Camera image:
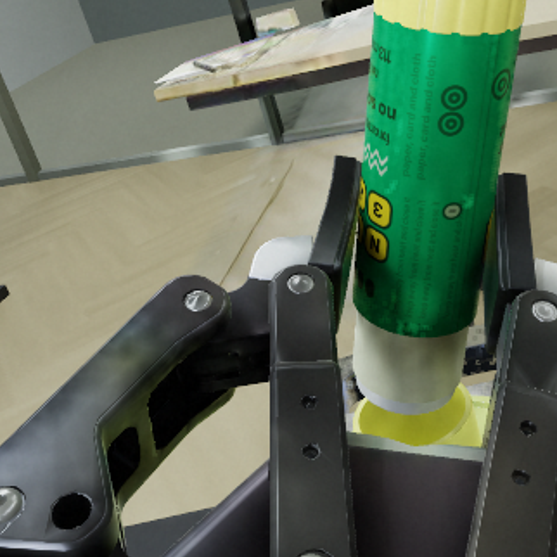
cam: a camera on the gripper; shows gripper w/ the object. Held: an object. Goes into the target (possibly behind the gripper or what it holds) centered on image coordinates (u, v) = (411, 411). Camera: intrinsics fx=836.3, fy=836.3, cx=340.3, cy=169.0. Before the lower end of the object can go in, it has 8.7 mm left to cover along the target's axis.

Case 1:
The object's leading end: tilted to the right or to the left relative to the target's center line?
Left
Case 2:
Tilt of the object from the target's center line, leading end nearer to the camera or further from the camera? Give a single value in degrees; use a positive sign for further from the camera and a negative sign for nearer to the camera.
6
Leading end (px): (405, 382)
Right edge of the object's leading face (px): (453, 380)
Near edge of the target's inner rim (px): (421, 447)
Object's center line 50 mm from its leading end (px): (425, 205)
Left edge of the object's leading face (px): (356, 383)
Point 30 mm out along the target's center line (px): (383, 312)
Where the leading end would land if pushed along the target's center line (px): (412, 409)
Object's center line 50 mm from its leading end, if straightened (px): (355, 205)
